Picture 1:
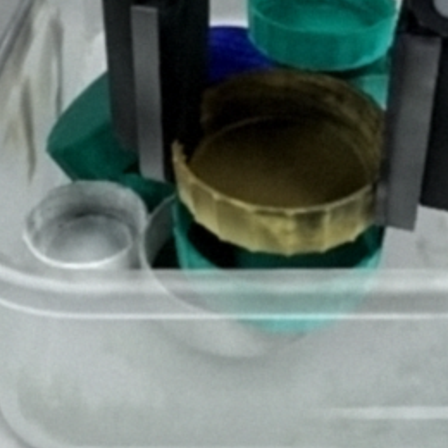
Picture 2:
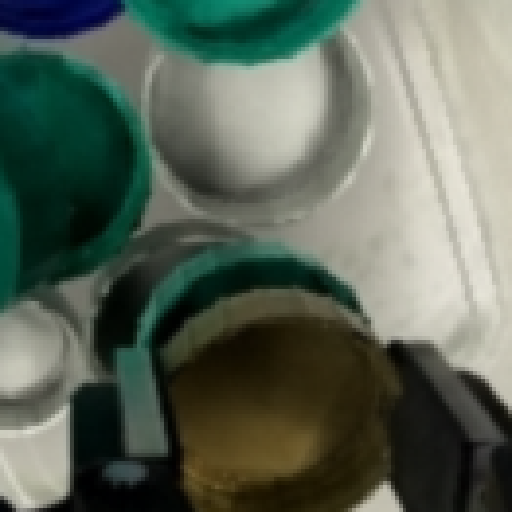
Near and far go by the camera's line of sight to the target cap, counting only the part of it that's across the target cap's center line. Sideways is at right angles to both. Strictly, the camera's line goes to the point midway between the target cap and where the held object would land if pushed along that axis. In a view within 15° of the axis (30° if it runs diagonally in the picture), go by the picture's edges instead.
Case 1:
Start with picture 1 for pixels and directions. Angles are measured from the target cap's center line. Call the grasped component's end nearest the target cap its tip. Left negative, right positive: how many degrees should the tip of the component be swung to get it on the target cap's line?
-1.6°
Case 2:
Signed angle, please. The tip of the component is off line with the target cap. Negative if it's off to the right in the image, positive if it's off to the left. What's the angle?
-1.6°
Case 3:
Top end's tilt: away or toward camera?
toward
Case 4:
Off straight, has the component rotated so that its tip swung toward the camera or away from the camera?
Away from the camera
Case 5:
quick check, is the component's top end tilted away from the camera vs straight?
no
